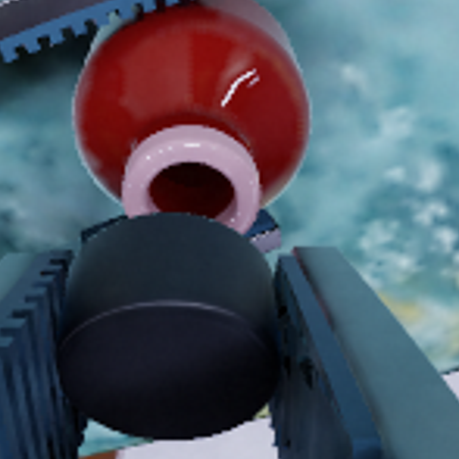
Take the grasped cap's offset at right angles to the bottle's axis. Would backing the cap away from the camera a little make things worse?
No
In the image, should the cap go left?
No
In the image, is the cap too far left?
Yes
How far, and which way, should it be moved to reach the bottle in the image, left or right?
2.3 mm right
